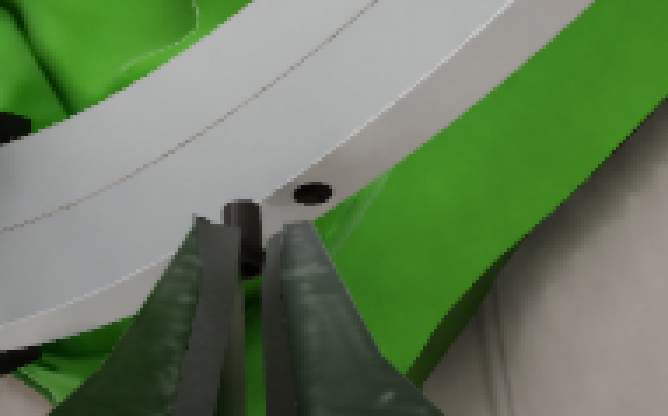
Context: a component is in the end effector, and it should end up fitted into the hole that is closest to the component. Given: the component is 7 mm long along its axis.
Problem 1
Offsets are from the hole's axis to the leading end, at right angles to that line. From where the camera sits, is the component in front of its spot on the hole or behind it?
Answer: in front
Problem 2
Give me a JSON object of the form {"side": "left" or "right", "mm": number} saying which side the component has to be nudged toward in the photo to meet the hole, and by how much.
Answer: {"side": "right", "mm": 8}
